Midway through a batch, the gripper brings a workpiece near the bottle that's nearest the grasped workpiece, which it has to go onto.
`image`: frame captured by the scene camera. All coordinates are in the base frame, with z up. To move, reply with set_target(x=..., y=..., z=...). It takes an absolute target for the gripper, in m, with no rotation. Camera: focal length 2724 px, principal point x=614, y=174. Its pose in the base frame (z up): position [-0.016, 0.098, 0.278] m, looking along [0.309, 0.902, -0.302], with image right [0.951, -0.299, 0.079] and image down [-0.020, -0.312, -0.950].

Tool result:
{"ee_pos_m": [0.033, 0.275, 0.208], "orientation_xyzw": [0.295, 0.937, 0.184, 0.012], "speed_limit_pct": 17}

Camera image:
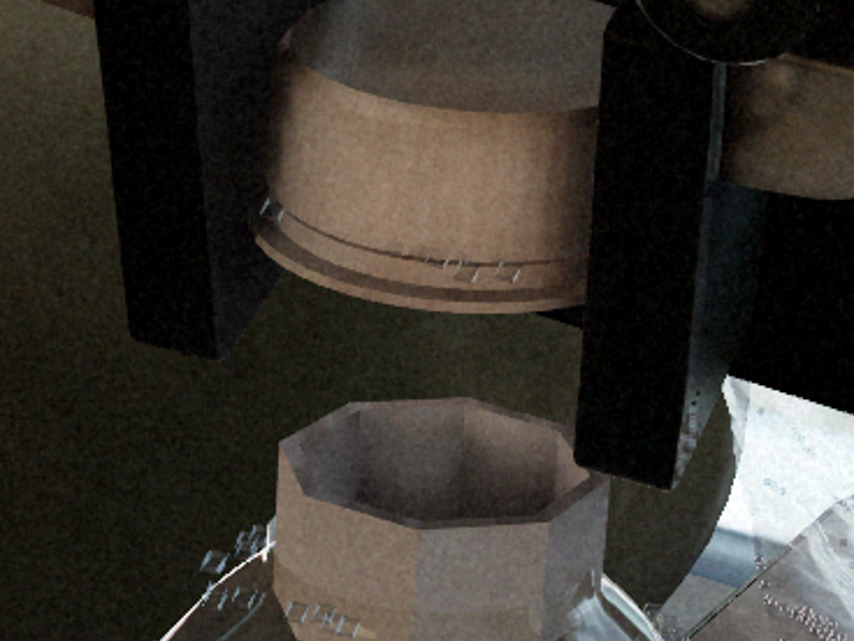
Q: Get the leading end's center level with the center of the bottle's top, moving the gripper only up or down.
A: set_target(x=0.033, y=0.275, z=0.188)
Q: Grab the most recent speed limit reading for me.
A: 17%
